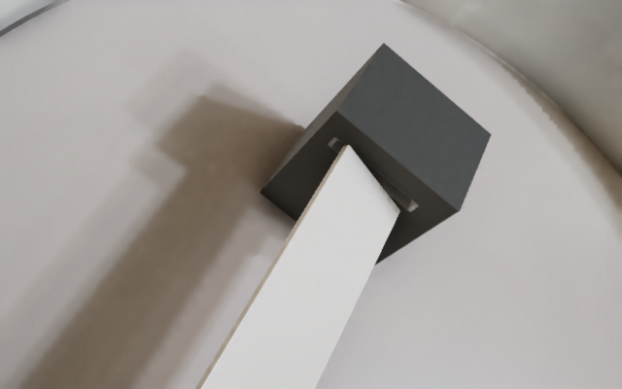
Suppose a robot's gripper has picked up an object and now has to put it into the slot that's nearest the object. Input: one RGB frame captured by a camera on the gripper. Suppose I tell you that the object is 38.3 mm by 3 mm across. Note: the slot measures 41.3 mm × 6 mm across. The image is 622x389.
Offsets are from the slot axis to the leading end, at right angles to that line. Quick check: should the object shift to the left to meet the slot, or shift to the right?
It should shift to the left.
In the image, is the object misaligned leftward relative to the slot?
No
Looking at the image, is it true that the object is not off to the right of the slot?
No
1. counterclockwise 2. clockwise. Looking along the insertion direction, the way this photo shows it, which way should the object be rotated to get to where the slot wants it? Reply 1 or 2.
1
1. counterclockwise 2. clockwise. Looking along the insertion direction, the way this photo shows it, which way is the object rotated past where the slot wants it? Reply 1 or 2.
2
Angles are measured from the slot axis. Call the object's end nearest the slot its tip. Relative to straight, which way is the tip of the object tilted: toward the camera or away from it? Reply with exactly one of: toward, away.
toward
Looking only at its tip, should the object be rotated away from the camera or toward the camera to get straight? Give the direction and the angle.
Away from the camera, 2°
